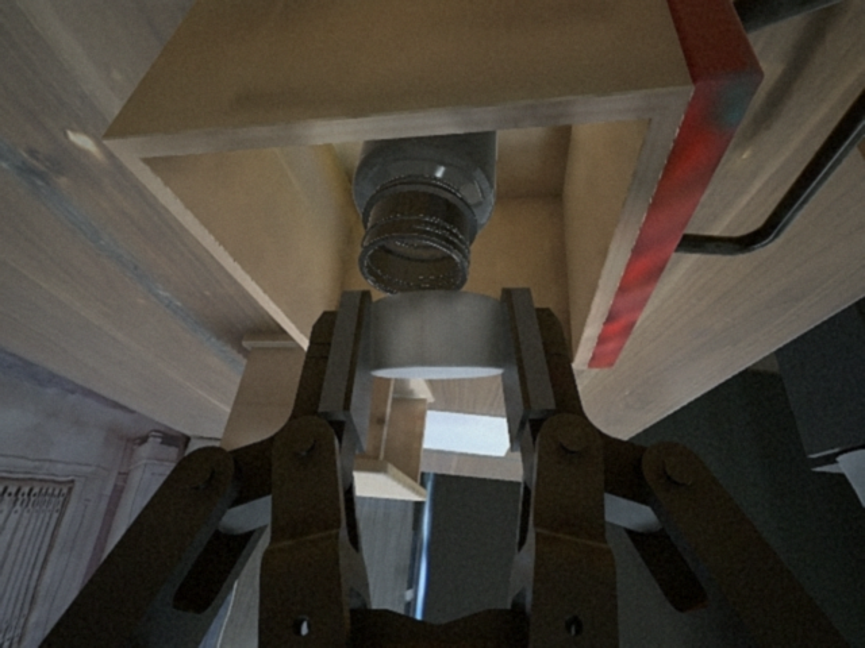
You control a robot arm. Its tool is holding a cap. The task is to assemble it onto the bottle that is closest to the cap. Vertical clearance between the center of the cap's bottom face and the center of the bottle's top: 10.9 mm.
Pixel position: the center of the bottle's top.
[412, 274]
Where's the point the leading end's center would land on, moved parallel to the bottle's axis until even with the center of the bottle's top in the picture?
[439, 276]
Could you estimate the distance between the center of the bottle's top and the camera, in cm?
12.6 cm
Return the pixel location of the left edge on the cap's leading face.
[370, 307]
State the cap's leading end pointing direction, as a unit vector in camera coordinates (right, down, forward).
[-0.01, -0.98, 0.20]
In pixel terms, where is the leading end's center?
[436, 307]
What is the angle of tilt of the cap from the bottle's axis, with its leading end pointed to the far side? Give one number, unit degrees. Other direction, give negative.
-16
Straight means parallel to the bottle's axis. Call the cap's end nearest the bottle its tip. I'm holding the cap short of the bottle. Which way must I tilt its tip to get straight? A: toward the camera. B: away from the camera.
B
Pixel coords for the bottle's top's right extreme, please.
[468, 281]
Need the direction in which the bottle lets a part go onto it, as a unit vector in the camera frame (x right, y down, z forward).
[0.10, -0.88, 0.47]
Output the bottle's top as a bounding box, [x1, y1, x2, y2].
[357, 237, 468, 303]
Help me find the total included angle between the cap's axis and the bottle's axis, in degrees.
18 degrees
